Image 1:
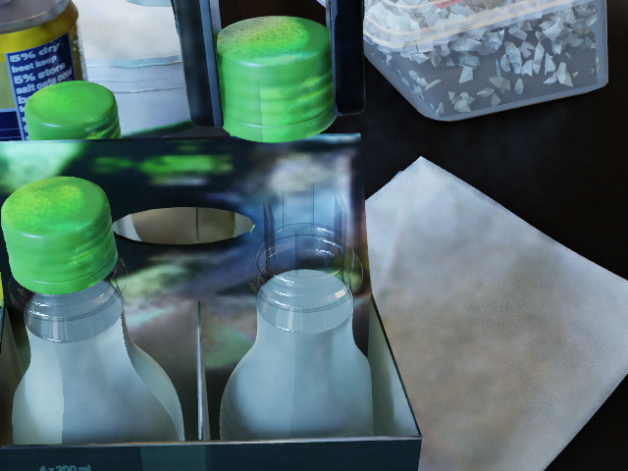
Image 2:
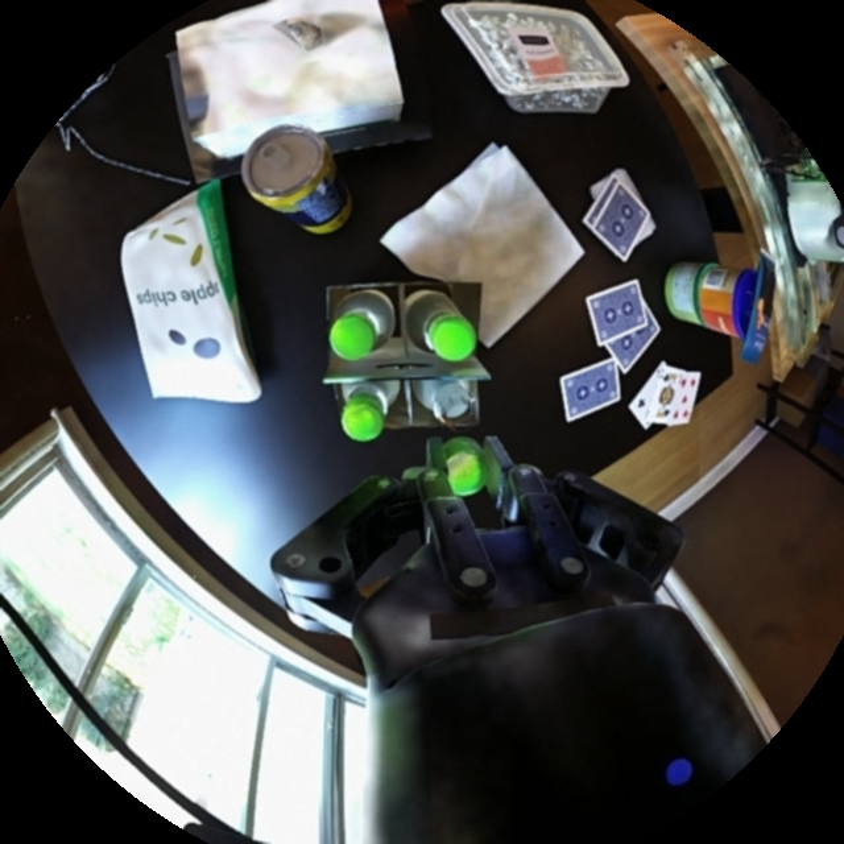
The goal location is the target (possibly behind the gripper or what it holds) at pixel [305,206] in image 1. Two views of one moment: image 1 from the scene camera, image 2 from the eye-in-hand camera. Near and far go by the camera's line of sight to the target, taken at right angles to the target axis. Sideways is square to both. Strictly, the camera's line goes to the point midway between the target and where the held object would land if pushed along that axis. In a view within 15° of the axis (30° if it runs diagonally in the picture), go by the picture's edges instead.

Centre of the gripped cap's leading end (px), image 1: (277, 114)
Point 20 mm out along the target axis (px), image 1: (305, 136)
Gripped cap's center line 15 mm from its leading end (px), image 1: (274, 49)
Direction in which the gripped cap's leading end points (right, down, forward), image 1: [0.02, 0.83, 0.56]
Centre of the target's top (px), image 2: (461, 418)
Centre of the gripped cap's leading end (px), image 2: (459, 458)
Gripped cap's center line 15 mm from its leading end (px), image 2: (465, 472)
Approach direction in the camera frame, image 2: [-0.09, -0.41, 0.91]
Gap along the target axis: 32 mm
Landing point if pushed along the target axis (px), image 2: (449, 433)
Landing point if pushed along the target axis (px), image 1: (279, 232)
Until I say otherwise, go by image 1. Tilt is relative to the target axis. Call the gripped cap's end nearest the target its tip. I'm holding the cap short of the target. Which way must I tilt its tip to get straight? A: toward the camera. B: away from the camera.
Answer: B
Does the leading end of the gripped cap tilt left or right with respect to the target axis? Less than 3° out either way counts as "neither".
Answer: neither
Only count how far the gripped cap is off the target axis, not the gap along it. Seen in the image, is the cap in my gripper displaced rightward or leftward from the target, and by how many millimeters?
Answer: Leftward, 6 mm
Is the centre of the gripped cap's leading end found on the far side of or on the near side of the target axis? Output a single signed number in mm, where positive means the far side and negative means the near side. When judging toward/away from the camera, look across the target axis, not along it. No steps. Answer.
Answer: -10
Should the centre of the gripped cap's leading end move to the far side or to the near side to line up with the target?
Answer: Far side
